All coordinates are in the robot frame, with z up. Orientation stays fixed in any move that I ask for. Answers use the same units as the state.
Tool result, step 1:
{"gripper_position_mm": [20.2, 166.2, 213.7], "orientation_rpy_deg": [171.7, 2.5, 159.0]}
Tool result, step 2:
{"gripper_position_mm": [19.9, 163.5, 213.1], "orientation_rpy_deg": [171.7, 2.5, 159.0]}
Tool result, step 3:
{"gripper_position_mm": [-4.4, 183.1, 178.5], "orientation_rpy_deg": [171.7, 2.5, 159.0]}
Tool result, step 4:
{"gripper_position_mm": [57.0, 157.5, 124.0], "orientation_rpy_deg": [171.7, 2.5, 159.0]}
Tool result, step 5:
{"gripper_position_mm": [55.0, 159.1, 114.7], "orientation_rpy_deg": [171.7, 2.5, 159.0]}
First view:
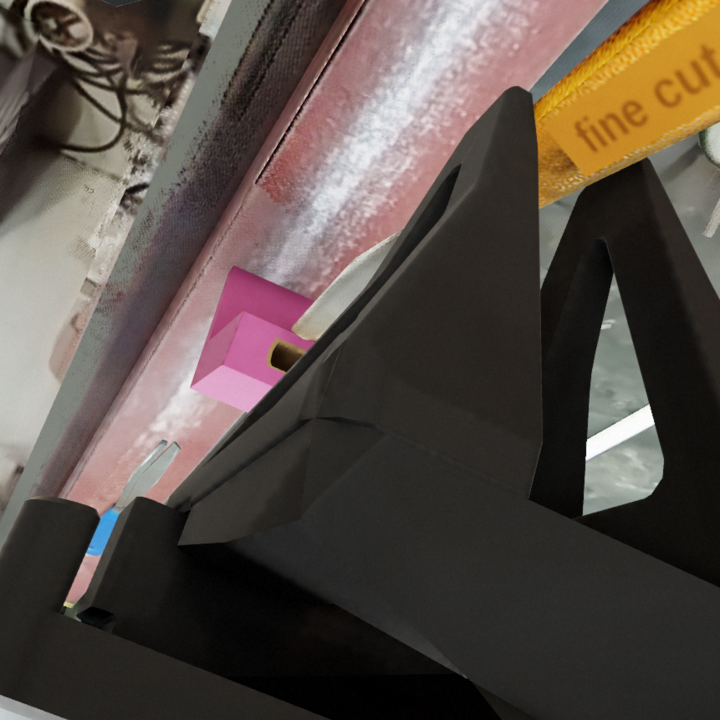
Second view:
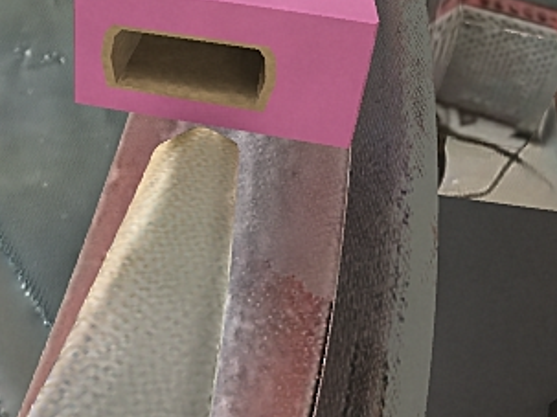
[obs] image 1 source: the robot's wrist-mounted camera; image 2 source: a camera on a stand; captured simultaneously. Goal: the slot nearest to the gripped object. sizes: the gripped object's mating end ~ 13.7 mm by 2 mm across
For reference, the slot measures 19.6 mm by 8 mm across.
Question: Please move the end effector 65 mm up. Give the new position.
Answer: [55.0, 159.1, 179.7]
